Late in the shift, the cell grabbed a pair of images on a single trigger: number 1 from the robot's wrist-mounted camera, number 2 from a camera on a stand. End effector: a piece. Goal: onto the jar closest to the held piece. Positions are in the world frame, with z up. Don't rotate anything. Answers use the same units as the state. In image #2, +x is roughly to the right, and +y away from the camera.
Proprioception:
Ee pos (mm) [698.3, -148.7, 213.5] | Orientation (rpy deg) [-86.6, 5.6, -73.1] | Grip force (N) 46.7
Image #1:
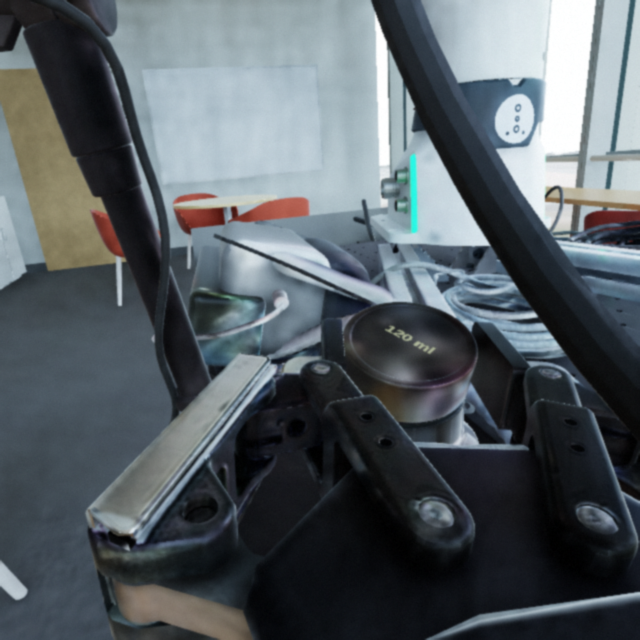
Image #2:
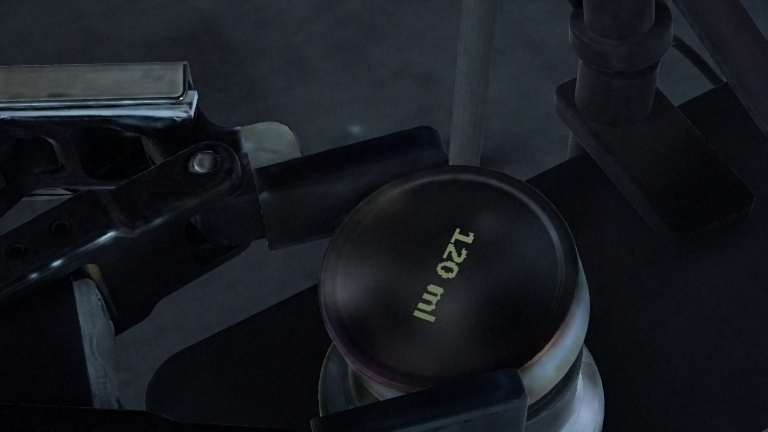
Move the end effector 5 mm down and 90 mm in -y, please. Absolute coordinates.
[698.3, -238.7, 208.5]
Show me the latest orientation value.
[-86.6, 5.6, -73.1]
